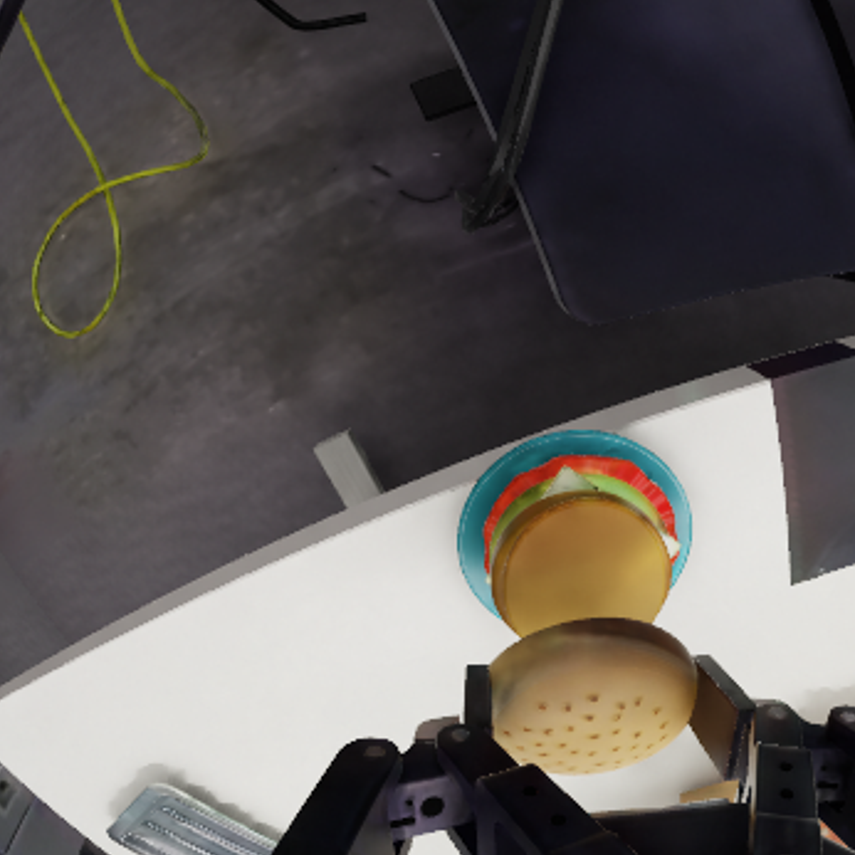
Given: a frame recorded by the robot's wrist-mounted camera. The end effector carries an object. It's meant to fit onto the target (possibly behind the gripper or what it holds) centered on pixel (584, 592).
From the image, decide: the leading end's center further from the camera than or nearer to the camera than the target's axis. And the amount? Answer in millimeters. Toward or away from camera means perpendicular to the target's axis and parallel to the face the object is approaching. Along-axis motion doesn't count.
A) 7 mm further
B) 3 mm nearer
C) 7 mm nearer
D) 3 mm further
A

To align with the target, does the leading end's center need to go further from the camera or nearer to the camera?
Nearer

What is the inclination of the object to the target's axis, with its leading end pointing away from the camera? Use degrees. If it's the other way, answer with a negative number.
-10

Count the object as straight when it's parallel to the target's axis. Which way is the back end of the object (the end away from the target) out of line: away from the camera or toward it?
Away from the camera

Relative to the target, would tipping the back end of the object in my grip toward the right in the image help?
Yes

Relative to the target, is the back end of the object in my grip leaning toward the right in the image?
No
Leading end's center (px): (586, 688)
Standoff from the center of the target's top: 40 mm
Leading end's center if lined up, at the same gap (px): (603, 667)
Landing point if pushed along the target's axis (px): (571, 612)
